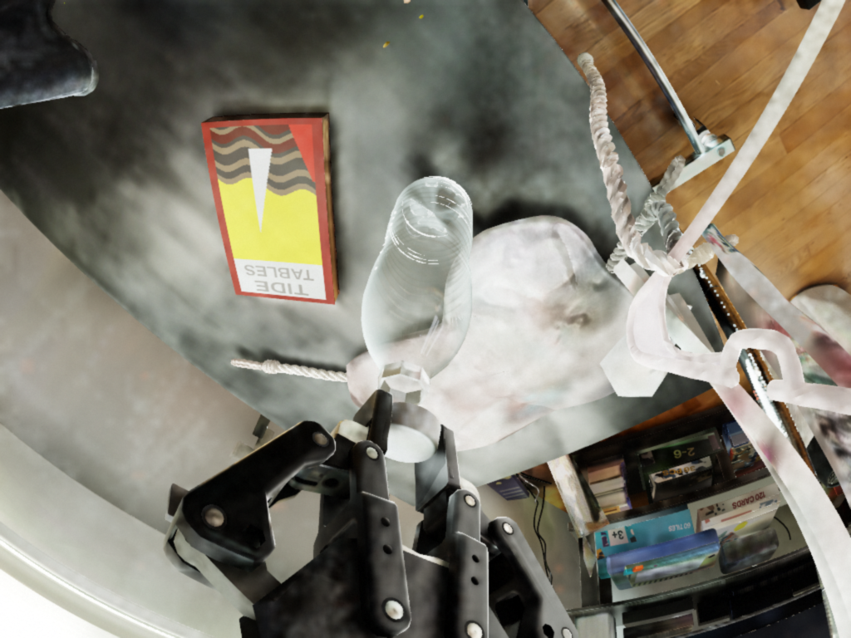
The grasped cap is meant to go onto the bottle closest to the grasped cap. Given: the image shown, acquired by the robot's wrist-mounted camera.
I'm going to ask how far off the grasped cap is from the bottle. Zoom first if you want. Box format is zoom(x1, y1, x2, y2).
zoom(360, 360, 480, 480)
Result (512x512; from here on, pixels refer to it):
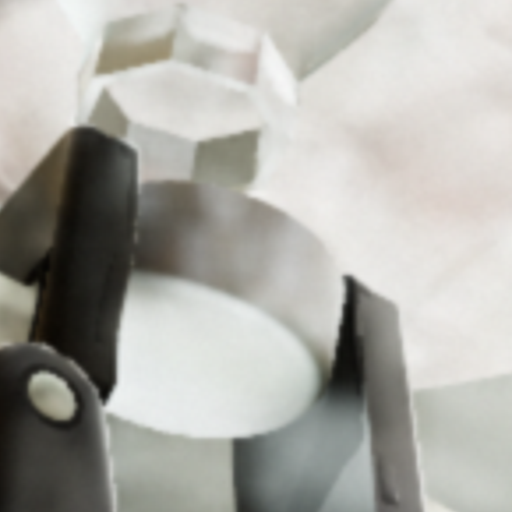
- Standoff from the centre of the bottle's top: 18.9 mm
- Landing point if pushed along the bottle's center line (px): (224, 132)
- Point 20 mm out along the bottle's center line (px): (152, 281)
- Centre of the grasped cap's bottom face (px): (201, 270)
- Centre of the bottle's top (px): (179, 135)
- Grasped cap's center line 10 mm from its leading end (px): (183, 349)
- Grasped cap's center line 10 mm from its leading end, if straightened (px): (188, 350)
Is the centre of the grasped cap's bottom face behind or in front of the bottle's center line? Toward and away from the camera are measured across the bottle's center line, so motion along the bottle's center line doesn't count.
In front
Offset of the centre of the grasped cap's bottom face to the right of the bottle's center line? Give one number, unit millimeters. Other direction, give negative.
+4.8
